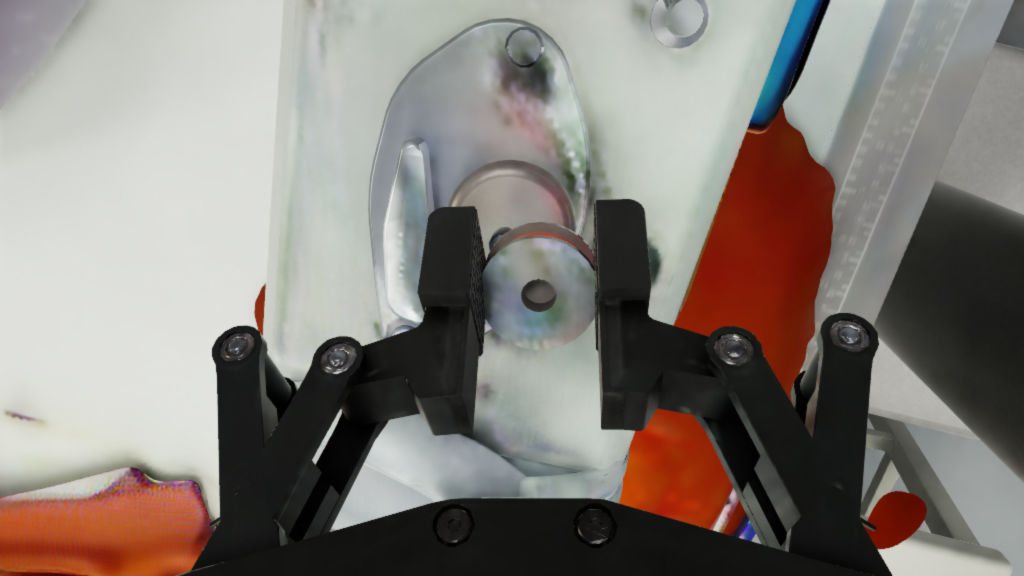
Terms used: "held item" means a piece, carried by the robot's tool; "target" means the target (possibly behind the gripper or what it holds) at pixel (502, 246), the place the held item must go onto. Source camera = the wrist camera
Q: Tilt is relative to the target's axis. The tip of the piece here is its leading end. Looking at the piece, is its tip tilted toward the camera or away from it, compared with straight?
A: toward
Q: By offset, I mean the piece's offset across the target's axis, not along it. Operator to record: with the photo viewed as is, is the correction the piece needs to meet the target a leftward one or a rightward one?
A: Leftward
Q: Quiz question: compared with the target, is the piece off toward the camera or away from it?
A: Away from it
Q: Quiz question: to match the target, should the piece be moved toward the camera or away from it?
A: Toward it
